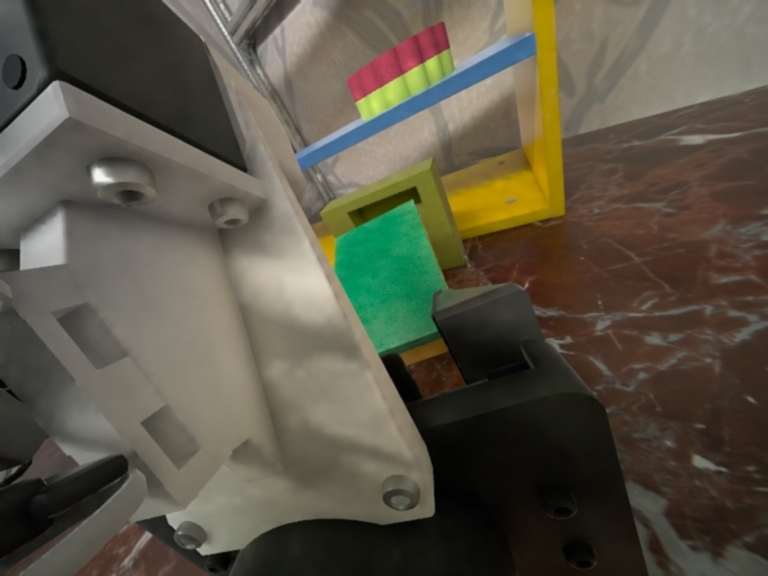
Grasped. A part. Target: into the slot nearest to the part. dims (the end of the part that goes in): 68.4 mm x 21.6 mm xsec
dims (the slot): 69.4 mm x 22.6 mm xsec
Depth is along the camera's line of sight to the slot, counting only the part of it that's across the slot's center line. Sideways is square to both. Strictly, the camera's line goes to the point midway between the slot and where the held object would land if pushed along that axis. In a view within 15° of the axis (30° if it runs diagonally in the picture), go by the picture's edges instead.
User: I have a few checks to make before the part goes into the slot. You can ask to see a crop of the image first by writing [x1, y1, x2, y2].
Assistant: [200, 90, 500, 390]
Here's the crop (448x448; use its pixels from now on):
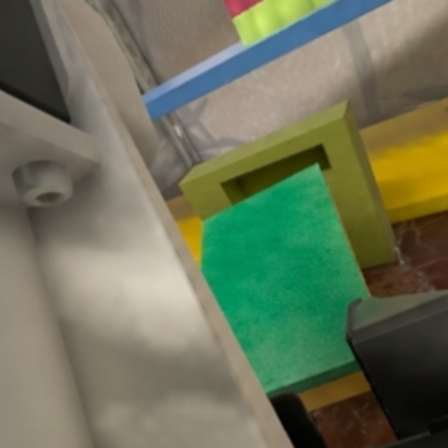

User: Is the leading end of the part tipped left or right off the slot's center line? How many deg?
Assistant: Left, 19°

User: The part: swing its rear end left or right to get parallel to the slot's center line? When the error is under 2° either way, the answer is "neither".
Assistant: Left

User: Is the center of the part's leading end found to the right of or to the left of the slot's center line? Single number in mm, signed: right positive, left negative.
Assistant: 2.1

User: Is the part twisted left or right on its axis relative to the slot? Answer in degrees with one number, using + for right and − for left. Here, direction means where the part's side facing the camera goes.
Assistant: 0

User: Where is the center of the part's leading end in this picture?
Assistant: (266, 207)

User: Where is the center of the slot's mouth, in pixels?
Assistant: (275, 181)

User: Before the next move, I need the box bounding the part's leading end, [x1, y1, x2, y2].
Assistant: [202, 162, 332, 247]

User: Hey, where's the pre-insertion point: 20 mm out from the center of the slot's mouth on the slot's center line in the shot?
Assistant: (267, 196)

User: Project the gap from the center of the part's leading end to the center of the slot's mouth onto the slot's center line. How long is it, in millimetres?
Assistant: 33.1 mm

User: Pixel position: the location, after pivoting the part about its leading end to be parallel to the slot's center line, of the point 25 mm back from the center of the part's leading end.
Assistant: (254, 232)

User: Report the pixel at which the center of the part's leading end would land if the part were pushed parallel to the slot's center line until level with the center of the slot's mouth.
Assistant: (279, 180)

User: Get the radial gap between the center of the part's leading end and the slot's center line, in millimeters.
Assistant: 2.7 mm
